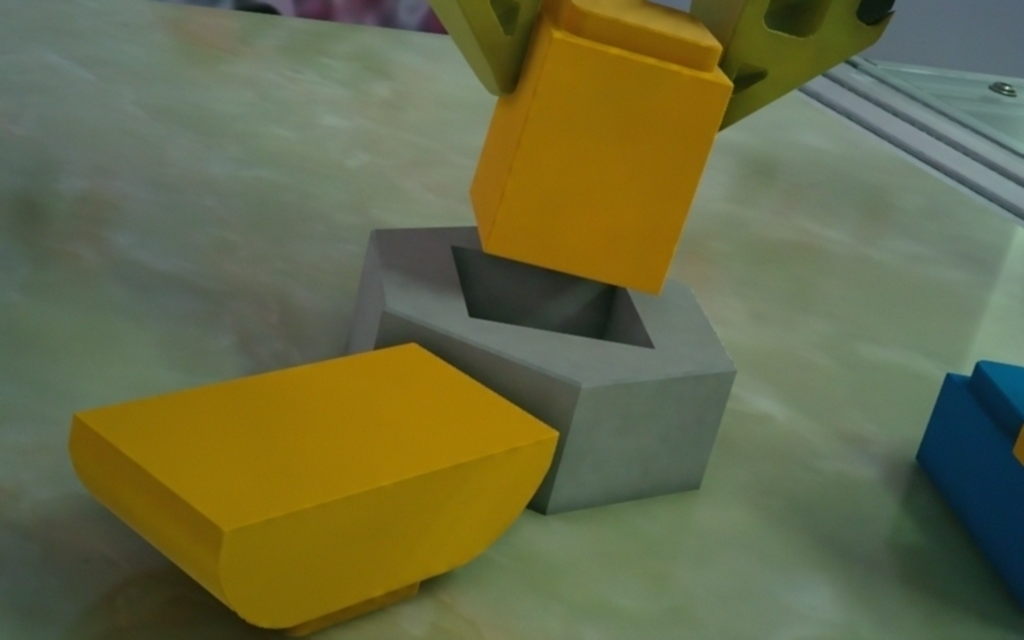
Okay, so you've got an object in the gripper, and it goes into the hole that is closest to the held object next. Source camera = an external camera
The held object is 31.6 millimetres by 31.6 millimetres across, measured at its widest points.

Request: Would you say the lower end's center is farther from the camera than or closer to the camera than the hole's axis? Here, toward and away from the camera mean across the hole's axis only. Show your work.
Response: Lower end at (560, 242), hole at (549, 295)
Gap along the axis ≈ 8.3 mm
Pushed straight in, it lands at (549, 285)
Its miss has a component of 9.9 px farther from the camera
Scale that way ≈ 1.97 px/mm
Offset = 9.9 / 1.97 = 5.0 mm
Answer: Farther

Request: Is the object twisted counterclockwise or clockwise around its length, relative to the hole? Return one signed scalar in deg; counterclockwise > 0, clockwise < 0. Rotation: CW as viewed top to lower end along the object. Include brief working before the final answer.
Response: Across its lower end, its midline runs from (475, 221) to (643, 263)
Matched to the hole, that would run from (475, 222) to (643, 262)
So it's rolled about 2° clockwise
Answer: -2

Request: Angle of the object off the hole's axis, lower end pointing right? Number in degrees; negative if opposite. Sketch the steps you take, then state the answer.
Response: Lower end at (560, 242)
30 mm back along its center line: (613, 83)
If it were straight, that would be at (603, 82)
The difference has a component of 9.3 px right
At about 5.83 px/mm, that's 9.3 / 5.83 = 1.6 mm
Its top leans asin(1.6 / 30) = 3° that way, so its lower end points left
Answer: -3

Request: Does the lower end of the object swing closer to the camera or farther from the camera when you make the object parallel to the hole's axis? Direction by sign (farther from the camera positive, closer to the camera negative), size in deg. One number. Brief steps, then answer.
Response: If it were straight, the object would be seen about 71° from end-on
It's seen about 73° from end-on
Its top leans 73 - 71 = 2° farther from the camera, so its lower end points closer to the camera
Answer: 2
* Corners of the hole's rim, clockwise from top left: (450, 244), (620, 275), (655, 349), (468, 317)
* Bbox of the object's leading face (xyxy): [468, 192, 659, 296]
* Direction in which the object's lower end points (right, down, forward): [-0.29, 0.89, 0.34]
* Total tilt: 3 deg
